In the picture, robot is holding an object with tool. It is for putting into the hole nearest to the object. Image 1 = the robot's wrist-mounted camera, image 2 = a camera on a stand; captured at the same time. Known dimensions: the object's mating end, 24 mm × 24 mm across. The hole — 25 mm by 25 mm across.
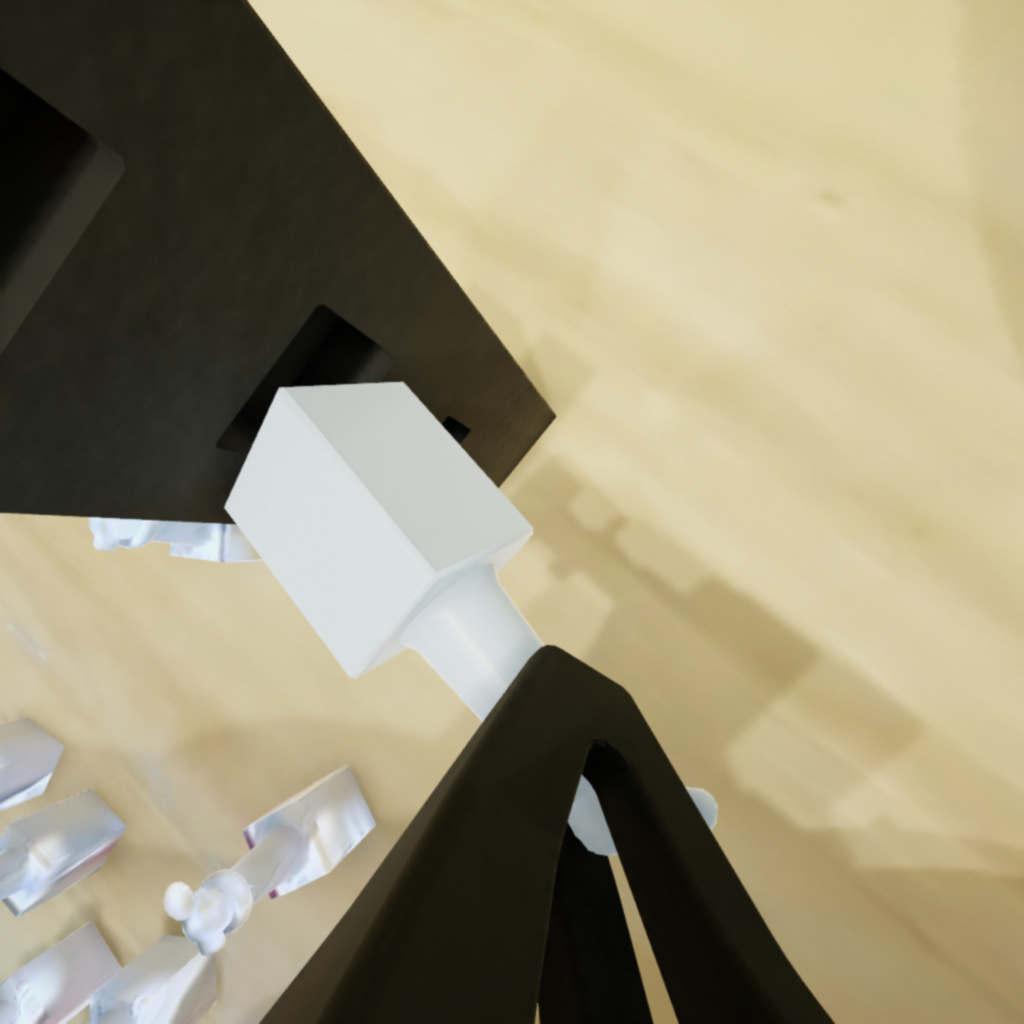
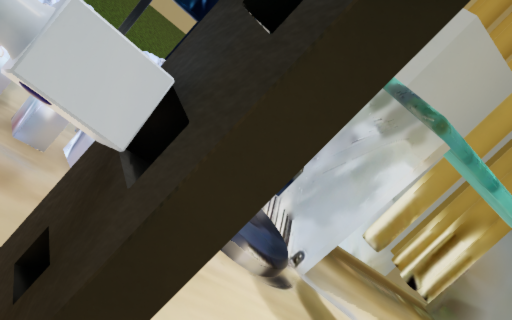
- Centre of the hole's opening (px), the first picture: (315, 397)
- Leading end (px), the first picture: (315, 440)
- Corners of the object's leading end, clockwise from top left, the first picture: (276, 383), (403, 378), (343, 480), (220, 507)
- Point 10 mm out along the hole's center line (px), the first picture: (359, 436)
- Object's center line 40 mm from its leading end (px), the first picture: (479, 641)
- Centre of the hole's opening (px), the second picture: (150, 133)
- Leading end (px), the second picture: (136, 113)
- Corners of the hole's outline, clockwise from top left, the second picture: (171, 81), (190, 122), (127, 190), (116, 142)
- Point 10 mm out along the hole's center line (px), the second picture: (121, 114)
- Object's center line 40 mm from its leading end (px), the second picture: (9, 14)
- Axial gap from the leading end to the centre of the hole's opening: 5.0 mm
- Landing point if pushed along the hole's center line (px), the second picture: (149, 122)
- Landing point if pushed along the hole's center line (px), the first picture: (294, 420)
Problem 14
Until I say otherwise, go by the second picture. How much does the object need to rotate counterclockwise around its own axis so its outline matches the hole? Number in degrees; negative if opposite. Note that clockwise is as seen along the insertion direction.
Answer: -24
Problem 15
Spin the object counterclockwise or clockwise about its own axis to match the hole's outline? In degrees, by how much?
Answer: Clockwise, 24°
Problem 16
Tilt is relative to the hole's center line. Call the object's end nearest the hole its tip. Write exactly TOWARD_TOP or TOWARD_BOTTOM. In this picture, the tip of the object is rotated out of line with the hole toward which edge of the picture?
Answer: TOWARD_BOTTOM
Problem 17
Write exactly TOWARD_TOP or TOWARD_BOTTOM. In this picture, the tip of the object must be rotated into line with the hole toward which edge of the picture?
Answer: TOWARD_TOP
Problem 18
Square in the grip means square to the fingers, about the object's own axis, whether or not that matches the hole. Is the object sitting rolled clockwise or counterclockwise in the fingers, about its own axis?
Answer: Counterclockwise
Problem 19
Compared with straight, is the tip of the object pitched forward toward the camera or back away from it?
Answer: The tip is pitched forward toward the camera.
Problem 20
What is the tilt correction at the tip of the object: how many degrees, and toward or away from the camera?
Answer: 6° away from the camera
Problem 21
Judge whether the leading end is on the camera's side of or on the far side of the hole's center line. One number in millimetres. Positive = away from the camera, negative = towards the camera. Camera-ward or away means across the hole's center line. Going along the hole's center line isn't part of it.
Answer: 4.3
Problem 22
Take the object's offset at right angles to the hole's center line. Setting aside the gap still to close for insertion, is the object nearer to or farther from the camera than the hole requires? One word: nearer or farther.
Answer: farther
